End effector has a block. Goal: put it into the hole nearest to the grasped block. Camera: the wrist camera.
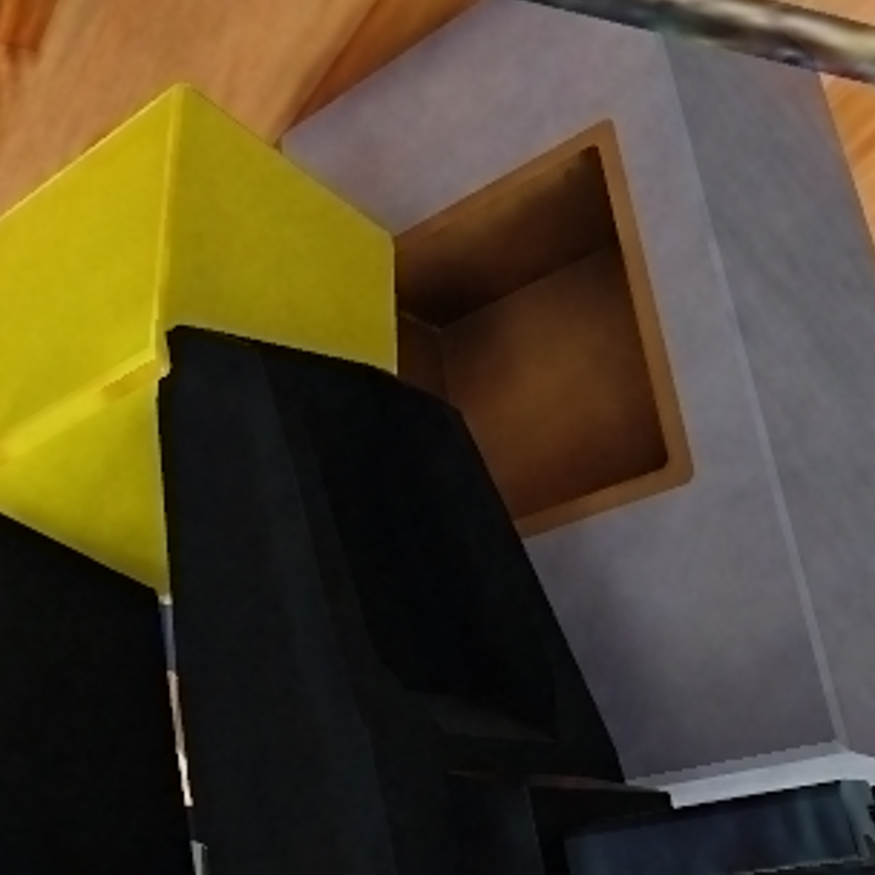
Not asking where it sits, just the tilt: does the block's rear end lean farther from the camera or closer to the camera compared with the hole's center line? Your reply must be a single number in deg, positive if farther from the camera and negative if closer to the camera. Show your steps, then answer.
If it were straight, the block would be seen about 48° from end-on
It's seen about 53° from end-on
Its rear end leans 53 - 48 = 5° farther from the camera, so its leading end points closer to the camera
Final answer: 5

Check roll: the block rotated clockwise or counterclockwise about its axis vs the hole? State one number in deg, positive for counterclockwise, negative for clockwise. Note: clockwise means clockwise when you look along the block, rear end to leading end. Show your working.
Across its leading end, its midline runs from (276, 563) to (282, 298)
Matched to the hole, that would run from (273, 565) to (285, 297)
So it's rolled about 2° counterclockwise
Final answer: 2

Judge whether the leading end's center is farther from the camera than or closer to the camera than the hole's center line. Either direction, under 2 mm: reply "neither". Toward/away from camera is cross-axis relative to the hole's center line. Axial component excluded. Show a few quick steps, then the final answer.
Leading end at (279, 422), hole at (481, 362)
Gap along the axis ≈ 15.3 mm
Pushed straight in, it lands at (387, 462)
Its miss has a component of 47.9 px farther from the camera
Scale that way ≈ 7.62 px/mm
Offset = 47.9 / 7.62 = 6.3 mm
Final answer: farther

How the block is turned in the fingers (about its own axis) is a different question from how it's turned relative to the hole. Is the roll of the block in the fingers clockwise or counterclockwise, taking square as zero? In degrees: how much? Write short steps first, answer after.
Across its leading end, its midline runs from (276, 563) to (282, 298)
Square in the fingers, that would run from (273, 565) to (285, 297)
So it's rolled about 2° counterclockwise
Final answer: counterclockwise, 2°

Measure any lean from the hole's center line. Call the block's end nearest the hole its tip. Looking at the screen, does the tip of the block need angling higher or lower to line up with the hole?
Higher

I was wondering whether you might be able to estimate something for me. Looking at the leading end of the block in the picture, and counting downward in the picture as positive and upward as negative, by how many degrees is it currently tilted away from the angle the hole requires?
+8°
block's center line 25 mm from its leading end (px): (77, 304)
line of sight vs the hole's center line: 42°
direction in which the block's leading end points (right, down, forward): [0.76, 0.43, 0.49]
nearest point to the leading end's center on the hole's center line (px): (375, 314)
